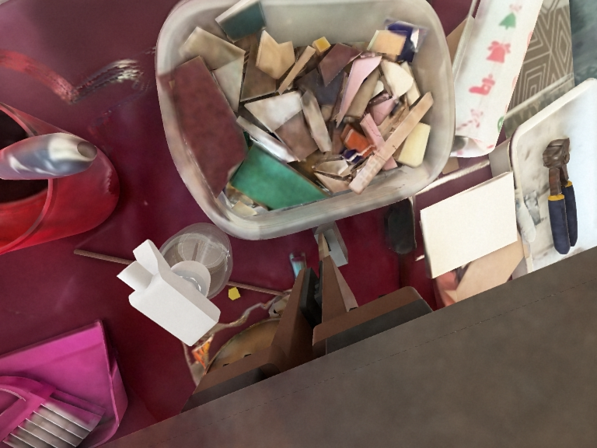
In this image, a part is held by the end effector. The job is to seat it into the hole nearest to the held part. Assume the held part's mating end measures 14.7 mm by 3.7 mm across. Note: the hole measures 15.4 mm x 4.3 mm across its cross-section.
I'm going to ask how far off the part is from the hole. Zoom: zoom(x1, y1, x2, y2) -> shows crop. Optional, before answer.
zoom(270, 190, 370, 290)
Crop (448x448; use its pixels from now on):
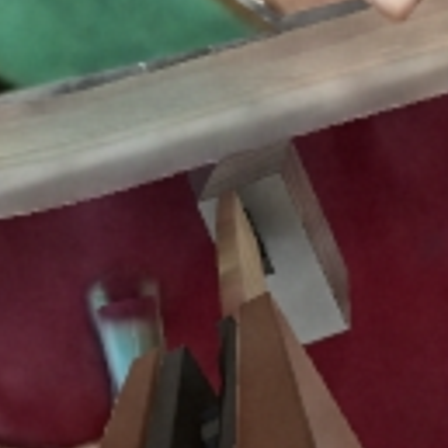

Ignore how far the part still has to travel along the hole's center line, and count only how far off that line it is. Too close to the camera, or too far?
Too close.

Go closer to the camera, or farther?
Farther.

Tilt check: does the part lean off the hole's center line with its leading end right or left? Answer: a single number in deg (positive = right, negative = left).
-7

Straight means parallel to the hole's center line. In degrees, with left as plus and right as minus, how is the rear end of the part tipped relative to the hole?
-7°
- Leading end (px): x=237, y=217
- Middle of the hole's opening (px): x=251, y=243
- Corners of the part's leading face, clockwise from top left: x=217, y=194, x=234, y=187, x=257, y=241, x=240, y=247
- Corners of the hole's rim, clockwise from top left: x=228, y=214, x=247, y=207, x=275, y=272, x=256, y=279
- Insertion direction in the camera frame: [0.20, -0.20, 0.96]
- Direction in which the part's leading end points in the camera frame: [0.08, -0.22, 0.97]
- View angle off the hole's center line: 18°
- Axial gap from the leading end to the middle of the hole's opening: 2 mm
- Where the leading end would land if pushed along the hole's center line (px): x=238, y=215
